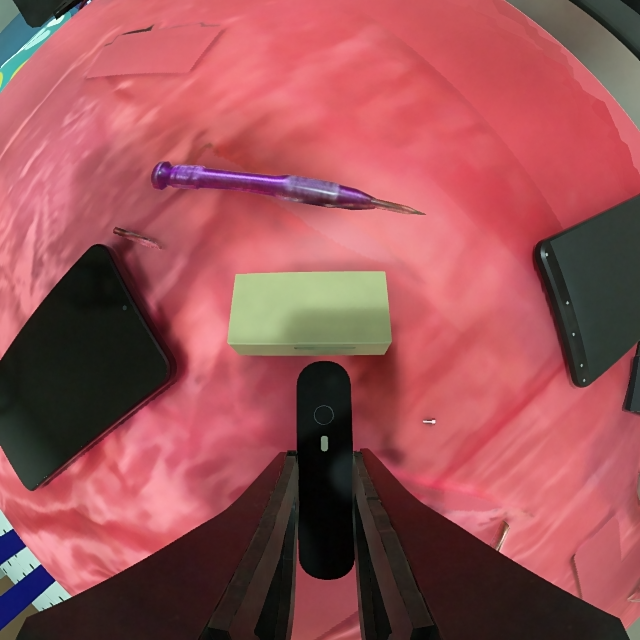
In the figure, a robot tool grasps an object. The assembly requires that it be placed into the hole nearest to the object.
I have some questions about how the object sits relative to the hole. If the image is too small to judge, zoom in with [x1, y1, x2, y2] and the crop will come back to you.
[200, 250, 510, 560]
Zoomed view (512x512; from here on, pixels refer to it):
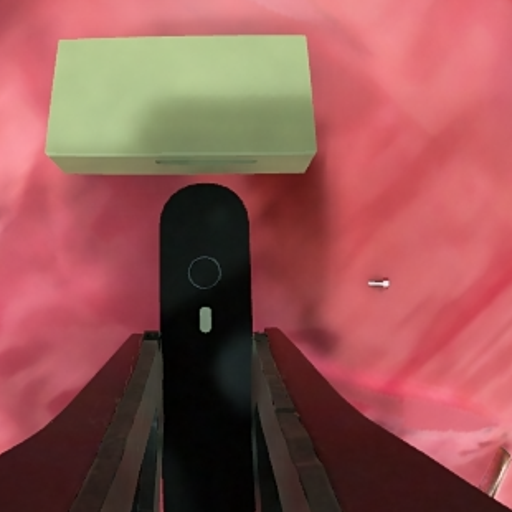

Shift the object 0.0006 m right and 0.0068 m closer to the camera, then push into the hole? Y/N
Yes. It's already straight, so go ahead.
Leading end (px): [203, 183]
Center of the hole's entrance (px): [206, 162]
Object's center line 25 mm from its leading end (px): [205, 310]
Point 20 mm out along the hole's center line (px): [206, 269]
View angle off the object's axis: 76°
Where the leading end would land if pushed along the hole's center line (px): [203, 172]
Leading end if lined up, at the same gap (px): [206, 174]
